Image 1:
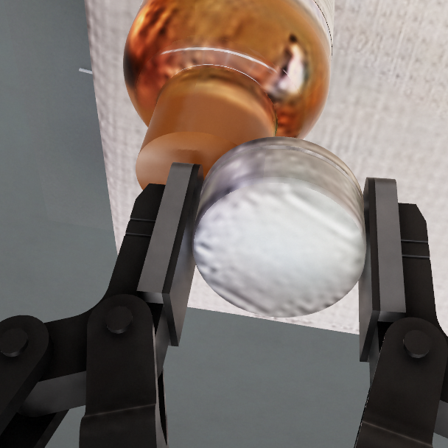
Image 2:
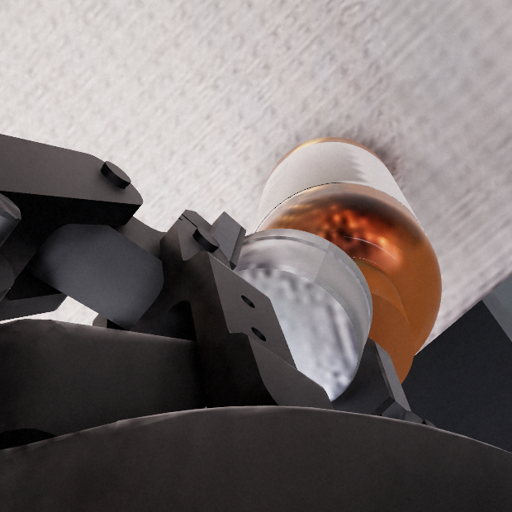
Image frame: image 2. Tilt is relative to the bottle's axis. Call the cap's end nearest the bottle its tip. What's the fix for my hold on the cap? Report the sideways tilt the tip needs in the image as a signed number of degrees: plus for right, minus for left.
-12°

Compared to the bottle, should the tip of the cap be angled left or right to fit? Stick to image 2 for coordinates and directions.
Left.

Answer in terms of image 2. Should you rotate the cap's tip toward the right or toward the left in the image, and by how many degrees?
Toward the left, 12°

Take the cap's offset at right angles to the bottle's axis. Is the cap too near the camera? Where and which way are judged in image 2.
Yes

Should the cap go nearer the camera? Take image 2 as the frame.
No

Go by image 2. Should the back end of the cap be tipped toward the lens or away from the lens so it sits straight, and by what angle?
Toward the lens, 7°

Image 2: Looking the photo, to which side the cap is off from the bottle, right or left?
Left

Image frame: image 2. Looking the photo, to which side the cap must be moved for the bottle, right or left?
Right
